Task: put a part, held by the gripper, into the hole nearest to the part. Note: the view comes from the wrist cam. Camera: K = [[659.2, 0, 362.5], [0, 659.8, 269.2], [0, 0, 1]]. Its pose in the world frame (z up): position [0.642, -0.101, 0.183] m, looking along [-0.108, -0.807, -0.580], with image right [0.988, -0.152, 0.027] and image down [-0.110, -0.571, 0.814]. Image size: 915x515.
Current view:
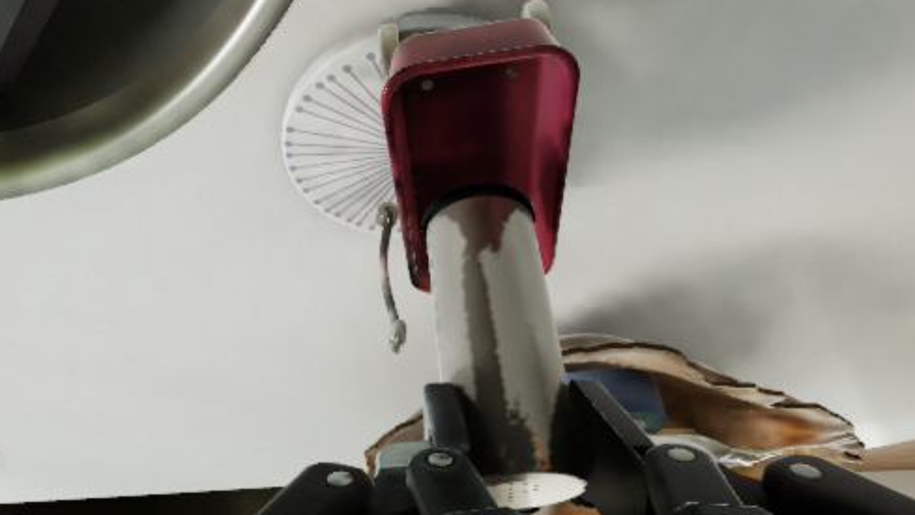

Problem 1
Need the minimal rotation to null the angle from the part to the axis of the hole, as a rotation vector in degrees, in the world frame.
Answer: [-1, 1, 0]
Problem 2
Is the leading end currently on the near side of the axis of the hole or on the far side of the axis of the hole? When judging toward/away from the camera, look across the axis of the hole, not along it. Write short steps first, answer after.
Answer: Leading end at [477, 219], hole at [480, 197]
Gap along the axis ≈ 3.3 mm
Pushed straight in, it lands at [476, 210]
Its miss has a component of 12.3 px to the far side
Scale that way ≈ 2.12 px/mm
Offset = 12.3 / 2.12 = 5.8 mm
Answer: far side
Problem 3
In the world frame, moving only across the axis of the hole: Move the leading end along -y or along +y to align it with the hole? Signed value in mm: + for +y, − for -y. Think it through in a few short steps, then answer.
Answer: Move right ≈ 2.0 mm, along [1.00, 0.10, 0.00]
Move to the far side ≈ -5.8 mm, along [0.10, -1.00, 0.00]
y: 2.0 × 0.1 + -5.8 × -1.0 = 6.0 mm
Answer: 6.0
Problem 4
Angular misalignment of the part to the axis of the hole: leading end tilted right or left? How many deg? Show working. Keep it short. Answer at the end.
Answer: Leading end at [477, 219]
50 mm back along its center line: [500, 368]
If it were straight, that would be at [502, 366]
The difference has a component of 2.2 px left
At about 3.88 px/mm, that's 2.2 / 3.88 = 0.6 mm
Its tail end leans asin(0.6 / 50) = 1° that way, so its leading end points right
Answer: right, 1°
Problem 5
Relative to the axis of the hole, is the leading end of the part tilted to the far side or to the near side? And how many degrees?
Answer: near side, 1°
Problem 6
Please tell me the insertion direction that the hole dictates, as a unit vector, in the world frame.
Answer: [0.00, 0.00, -1.00]
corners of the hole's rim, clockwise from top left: [386, 79], [575, 52], [546, 278], [419, 292]
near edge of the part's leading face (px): [471, 183]
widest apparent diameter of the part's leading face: 113 px
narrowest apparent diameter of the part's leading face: 68 px
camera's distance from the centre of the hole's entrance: 20.3 cm
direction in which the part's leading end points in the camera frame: [-0.02, -0.83, 0.56]
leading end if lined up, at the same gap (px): [482, 205]
